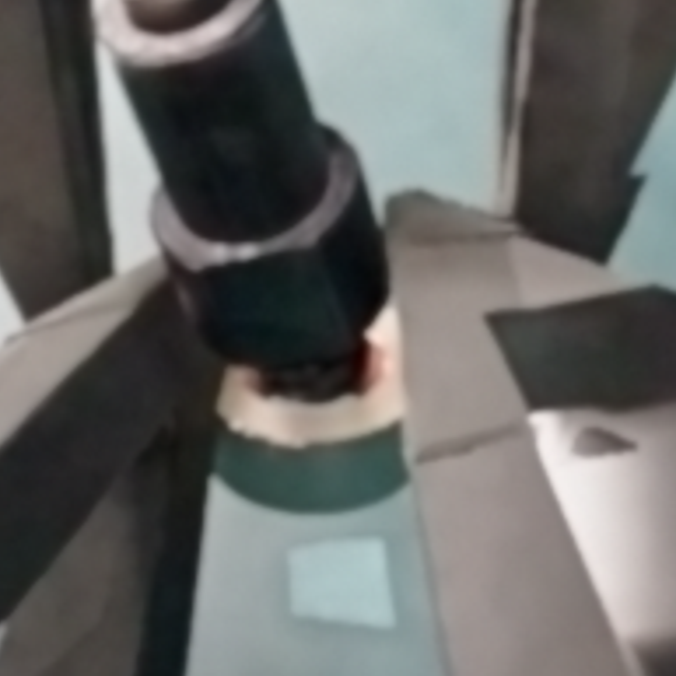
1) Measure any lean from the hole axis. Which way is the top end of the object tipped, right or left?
It's tipped left.

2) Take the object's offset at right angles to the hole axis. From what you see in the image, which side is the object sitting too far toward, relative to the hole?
The right

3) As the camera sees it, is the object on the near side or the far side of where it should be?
the near side

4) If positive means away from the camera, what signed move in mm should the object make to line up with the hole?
+4 mm

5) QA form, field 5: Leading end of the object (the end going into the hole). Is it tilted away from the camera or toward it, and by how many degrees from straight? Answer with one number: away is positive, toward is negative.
12°

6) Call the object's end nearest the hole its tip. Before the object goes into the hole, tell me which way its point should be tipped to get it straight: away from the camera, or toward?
Toward
